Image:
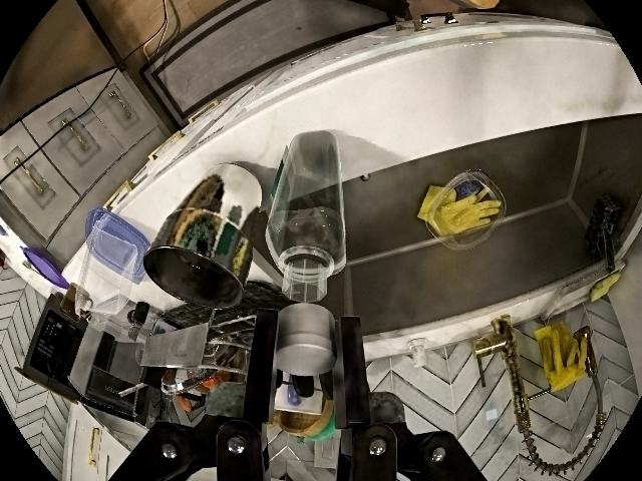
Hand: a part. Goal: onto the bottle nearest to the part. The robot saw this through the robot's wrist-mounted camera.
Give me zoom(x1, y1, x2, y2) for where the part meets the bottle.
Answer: zoom(210, 260, 350, 400)
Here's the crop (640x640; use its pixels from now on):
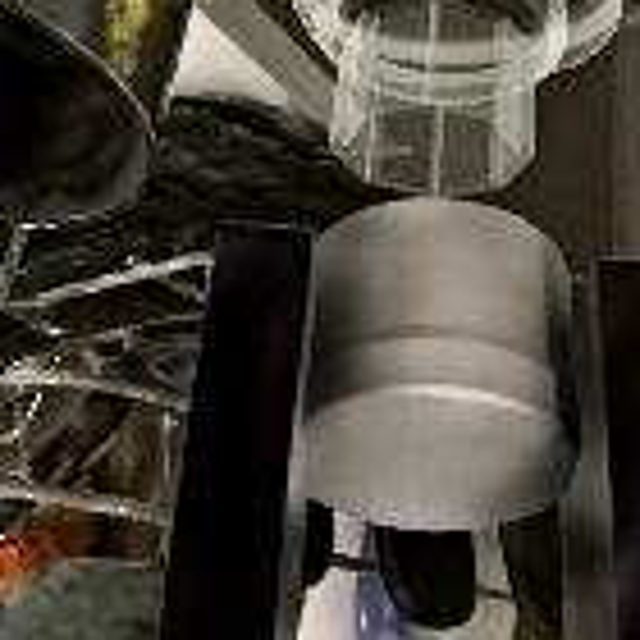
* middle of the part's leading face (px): [436, 283]
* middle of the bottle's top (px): [430, 152]
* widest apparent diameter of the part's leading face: 265 px
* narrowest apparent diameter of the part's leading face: 161 px
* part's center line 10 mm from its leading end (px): [434, 378]
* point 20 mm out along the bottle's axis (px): [415, 366]
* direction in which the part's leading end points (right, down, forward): [-0.03, -0.55, 0.84]
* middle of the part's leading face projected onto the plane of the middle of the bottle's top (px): [442, 178]
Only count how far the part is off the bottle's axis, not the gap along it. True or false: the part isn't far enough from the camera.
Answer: False
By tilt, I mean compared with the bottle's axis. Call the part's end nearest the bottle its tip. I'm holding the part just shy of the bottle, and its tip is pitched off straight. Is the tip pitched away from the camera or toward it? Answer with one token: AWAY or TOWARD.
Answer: AWAY
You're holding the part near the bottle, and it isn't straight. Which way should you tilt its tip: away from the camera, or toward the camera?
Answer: toward
